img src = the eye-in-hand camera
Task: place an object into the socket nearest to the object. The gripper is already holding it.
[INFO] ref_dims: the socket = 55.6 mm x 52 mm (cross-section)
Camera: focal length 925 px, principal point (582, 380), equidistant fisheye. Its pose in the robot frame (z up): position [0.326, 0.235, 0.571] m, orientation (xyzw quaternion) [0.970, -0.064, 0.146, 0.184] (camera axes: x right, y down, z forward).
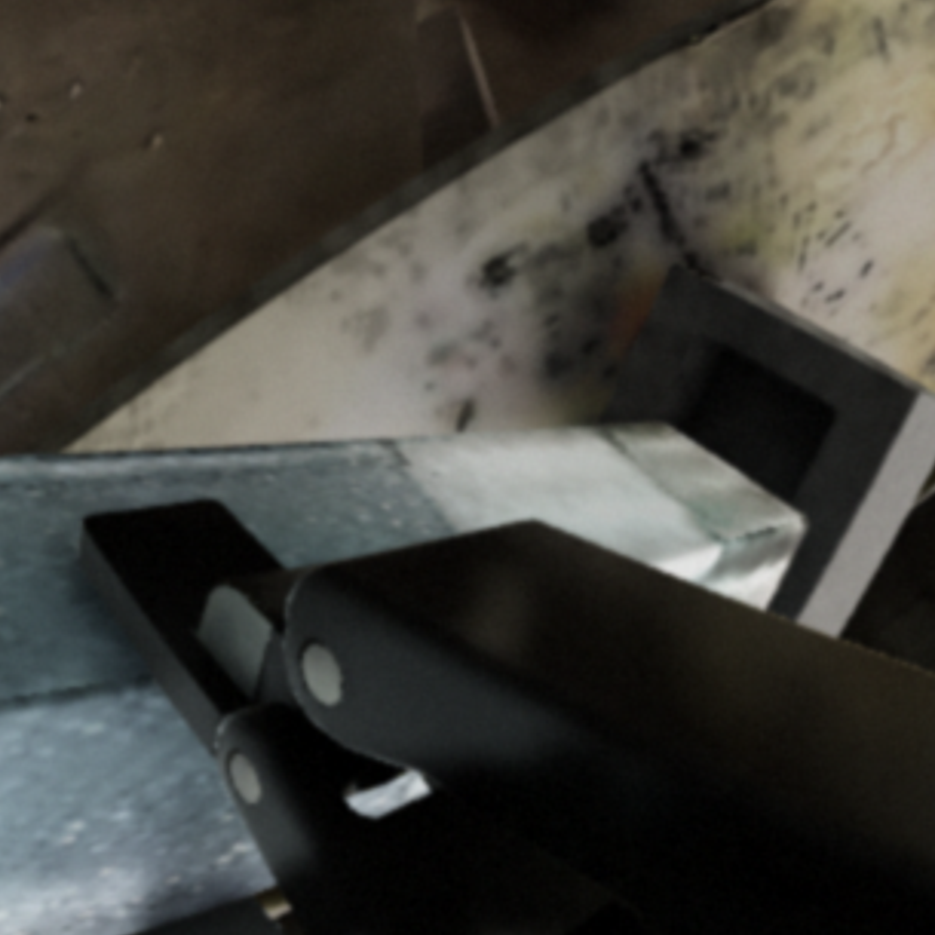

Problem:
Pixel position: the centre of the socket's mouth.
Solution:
(720, 456)
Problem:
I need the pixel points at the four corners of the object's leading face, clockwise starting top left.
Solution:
(656, 418), (812, 518), (719, 695), (584, 587)
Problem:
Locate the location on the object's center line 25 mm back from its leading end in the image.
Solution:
(629, 573)
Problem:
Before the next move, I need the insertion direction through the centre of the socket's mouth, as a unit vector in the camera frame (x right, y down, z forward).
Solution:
[0.66, 0.14, 0.74]
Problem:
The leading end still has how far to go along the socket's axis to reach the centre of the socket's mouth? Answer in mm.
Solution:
23 mm
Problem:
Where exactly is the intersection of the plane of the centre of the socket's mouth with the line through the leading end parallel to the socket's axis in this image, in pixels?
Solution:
(736, 555)
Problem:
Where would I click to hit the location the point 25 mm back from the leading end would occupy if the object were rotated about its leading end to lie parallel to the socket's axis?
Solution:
(626, 558)
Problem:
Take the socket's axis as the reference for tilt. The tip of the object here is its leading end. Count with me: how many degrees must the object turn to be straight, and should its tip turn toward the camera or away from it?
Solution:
2 degrees, toward the camera.
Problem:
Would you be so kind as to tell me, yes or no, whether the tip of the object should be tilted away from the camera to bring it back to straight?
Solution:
No
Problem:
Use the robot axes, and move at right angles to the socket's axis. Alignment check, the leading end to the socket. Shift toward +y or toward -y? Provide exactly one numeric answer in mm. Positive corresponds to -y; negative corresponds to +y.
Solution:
-22
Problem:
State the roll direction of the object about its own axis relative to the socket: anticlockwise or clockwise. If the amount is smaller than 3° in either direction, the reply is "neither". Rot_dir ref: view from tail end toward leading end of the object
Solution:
neither
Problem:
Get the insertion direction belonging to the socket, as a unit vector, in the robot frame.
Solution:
[0.80, -0.45, -0.40]
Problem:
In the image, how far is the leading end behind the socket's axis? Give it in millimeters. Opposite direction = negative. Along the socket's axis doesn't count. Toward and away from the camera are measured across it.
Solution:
-7
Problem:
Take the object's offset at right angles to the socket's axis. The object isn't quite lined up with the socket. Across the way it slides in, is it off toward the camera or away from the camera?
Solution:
toward
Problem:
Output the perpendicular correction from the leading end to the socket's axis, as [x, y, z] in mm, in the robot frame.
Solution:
[3.5, 21.9, -17.4]
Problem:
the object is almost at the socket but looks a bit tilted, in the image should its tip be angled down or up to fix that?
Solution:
its tip should be angled down.
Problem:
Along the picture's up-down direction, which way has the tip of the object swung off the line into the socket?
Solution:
Upward
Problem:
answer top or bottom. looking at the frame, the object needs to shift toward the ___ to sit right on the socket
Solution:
top
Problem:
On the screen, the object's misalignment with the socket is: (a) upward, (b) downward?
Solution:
(b) downward
